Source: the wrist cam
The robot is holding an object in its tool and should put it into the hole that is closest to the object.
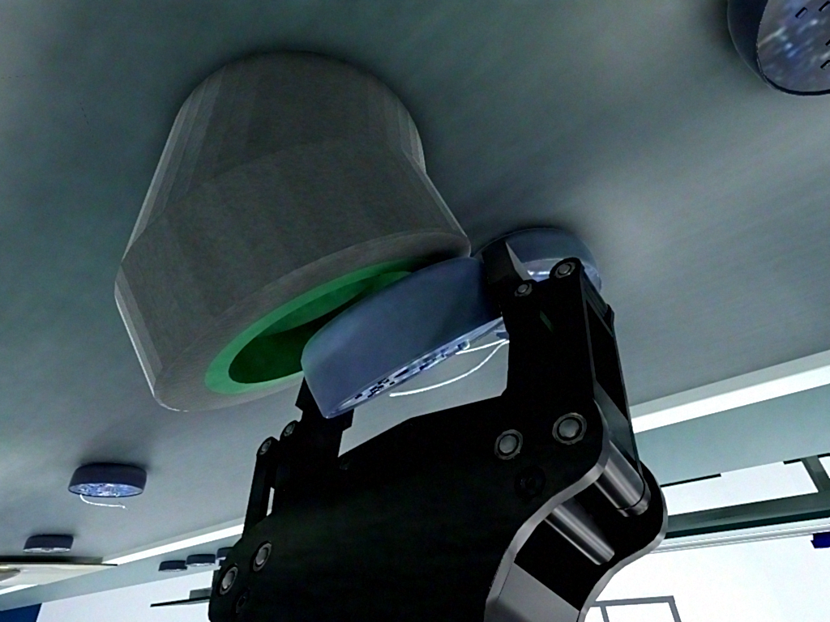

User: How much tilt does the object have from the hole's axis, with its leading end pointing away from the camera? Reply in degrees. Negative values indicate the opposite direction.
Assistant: -3
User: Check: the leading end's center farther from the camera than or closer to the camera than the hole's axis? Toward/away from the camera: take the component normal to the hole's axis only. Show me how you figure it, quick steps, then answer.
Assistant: Leading end at [391, 308], hole at [332, 331]
Gap along the axis ≈ 4.8 mm
Pushed straight in, it lands at [384, 296]
Its miss has a component of 6.8 px closer to the camera
Scale that way ≈ 0.89 px/mm
Offset = 6.8 / 0.89 = 7.6 mm
Final answer: closer
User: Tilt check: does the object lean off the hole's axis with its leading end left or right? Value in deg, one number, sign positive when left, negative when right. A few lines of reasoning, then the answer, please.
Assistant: Leading end at [391, 308]
20 mm back along its center line: [422, 365]
If it were straight, that would be at [423, 364]
The difference has a component of 0.7 px left
At about 3.29 px/mm, that's 0.7 / 3.29 = 0.2 mm
Its rear end leans asin(0.2 / 20) = 1° that way, so its leading end points right
Final answer: -1
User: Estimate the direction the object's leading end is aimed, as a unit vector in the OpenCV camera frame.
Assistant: [-0.48, -0.86, 0.18]
